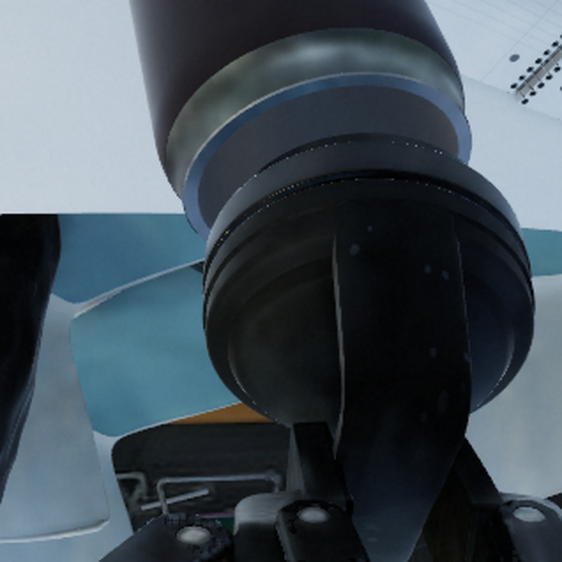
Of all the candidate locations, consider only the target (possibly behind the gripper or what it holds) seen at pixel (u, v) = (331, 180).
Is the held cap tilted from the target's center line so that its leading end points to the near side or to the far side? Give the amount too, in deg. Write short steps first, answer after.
If it were straight, the held cap would be seen about 59° from end-on
It's seen about 43° from end-on
Its back end leans 59 - 43 = 16° to the near side, so its leading end points to the far side
=> 16 deg to the far side

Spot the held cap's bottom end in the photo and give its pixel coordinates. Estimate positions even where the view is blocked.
(364, 246)

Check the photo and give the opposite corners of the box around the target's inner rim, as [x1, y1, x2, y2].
[198, 85, 458, 257]

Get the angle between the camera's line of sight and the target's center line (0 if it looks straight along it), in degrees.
54

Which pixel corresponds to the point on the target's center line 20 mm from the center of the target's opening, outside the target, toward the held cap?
(350, 242)

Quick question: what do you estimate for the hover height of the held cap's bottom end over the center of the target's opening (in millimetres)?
21.9

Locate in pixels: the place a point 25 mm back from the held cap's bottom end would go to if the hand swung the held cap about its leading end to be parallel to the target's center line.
(391, 334)

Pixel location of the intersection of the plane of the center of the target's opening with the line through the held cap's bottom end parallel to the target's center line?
(341, 178)

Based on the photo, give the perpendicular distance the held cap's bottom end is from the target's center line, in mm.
2.9
